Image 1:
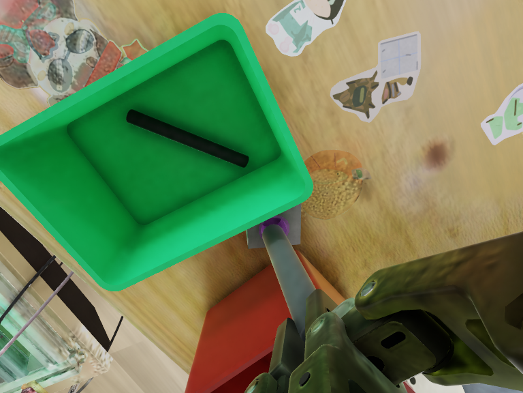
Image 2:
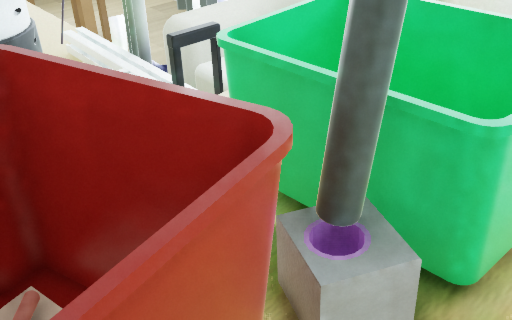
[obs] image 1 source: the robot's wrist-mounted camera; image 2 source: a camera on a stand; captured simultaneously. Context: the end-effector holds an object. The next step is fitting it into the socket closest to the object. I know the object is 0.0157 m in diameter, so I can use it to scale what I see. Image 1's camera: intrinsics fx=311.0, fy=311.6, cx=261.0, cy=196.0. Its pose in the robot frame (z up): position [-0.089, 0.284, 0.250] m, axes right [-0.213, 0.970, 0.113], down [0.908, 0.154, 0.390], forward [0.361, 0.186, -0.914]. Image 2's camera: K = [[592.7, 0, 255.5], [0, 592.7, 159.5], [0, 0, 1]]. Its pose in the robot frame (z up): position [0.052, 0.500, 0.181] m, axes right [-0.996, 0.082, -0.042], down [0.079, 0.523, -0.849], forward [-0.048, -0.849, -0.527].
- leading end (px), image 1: (272,233)
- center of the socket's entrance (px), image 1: (274,229)
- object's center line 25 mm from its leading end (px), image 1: (279,248)
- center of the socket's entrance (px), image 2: (337,237)
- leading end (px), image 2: (337,214)
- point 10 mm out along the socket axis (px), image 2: (337,214)
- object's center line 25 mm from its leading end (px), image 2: (349,153)
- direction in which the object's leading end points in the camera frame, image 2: [-0.08, 0.85, 0.52]
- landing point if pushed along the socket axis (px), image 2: (336,232)
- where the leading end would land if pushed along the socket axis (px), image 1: (271,228)
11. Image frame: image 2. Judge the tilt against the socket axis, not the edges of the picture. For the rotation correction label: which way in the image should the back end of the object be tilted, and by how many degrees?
Left, 7°
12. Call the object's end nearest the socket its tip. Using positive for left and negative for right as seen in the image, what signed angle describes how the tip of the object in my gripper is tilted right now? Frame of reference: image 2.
7°
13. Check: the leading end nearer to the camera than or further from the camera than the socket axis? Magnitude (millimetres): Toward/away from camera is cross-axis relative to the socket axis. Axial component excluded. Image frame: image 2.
further, 3 mm
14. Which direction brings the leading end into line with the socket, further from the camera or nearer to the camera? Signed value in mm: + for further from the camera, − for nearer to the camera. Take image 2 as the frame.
-3
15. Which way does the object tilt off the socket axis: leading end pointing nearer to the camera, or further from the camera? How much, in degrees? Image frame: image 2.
nearer, 1°
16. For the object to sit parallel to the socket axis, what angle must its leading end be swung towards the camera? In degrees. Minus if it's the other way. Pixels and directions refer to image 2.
-1
